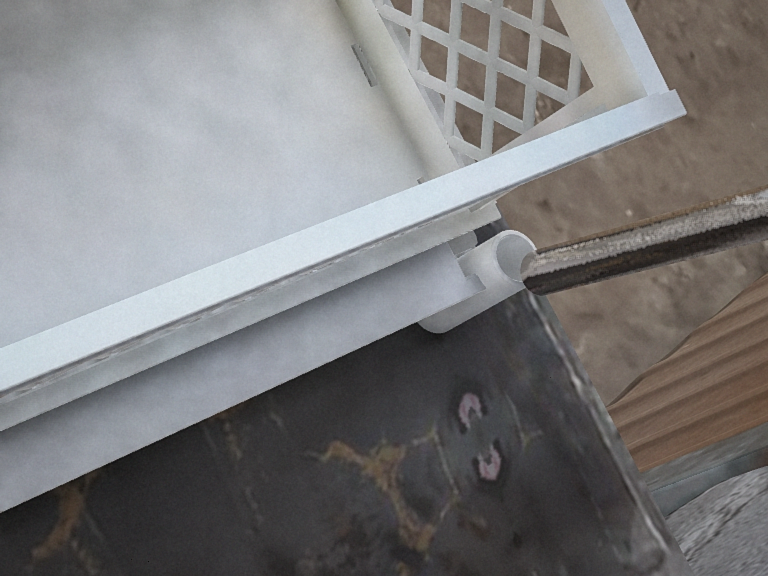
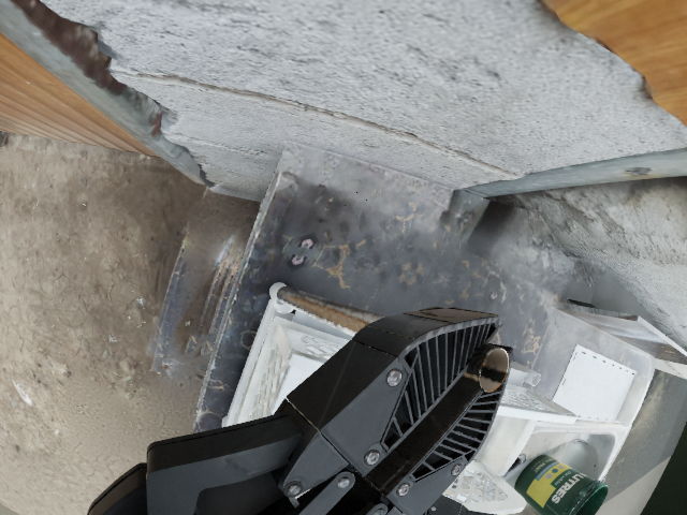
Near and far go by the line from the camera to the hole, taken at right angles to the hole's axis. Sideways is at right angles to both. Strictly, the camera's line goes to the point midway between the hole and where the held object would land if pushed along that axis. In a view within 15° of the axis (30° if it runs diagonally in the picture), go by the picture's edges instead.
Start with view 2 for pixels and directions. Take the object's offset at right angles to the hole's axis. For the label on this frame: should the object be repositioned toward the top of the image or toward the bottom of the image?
Bottom

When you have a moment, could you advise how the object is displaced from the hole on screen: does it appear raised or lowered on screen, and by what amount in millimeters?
Raised, 8.6 mm

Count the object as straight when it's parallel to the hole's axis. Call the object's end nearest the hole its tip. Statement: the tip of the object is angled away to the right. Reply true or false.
false

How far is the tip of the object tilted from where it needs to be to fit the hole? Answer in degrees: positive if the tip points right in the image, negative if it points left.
-10°

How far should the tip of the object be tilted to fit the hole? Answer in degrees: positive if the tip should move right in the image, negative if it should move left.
+10°

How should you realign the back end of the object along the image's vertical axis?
Tilt it down

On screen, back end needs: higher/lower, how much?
Lower, 5°
